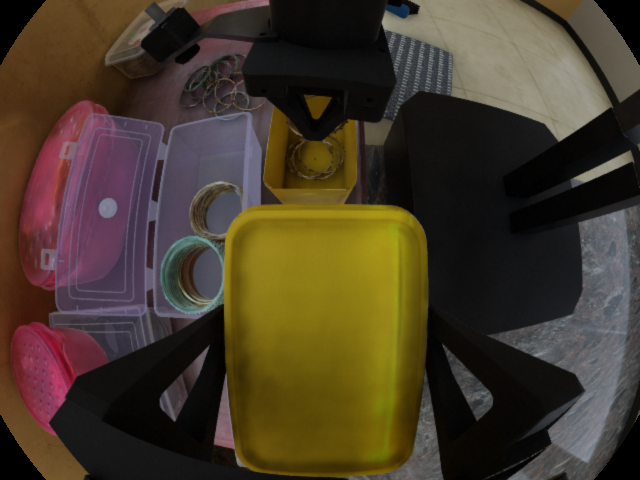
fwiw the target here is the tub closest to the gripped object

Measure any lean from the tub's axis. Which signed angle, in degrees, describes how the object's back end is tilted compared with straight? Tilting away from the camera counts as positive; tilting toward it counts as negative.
+8°

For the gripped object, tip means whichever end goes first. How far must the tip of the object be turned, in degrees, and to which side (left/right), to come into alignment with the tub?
7 degrees, left

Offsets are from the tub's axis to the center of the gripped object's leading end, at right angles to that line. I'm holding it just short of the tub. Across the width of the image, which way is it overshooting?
To the right.

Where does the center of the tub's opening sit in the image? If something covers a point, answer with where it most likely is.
[312, 129]

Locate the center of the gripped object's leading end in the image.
[317, 114]

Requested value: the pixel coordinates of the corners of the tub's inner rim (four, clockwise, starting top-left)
[277, 84], [352, 84], [355, 190], [263, 188]

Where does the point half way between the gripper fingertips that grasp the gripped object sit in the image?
[314, 136]

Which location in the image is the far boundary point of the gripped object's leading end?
[317, 94]

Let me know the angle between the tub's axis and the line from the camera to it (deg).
34

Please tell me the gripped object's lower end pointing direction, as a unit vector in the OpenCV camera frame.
[0.14, 0.27, 0.95]

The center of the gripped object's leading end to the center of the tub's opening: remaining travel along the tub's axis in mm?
20.6 mm

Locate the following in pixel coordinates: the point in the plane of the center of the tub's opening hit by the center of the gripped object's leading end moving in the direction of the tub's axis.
[318, 127]
